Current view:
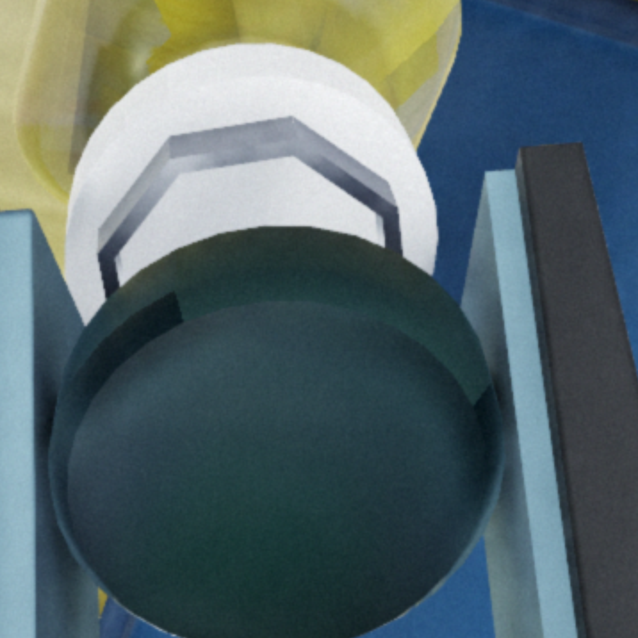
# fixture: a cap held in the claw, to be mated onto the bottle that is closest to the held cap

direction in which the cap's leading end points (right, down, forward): [0.07, -0.45, 0.89]
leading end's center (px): (272, 421)
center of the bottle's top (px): (255, 287)
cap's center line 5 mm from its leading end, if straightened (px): (277, 457)
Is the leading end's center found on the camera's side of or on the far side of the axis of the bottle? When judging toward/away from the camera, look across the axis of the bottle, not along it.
far side
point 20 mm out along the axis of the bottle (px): (272, 406)
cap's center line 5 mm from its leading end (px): (273, 457)
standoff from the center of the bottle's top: 19 mm
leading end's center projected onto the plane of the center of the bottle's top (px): (255, 308)
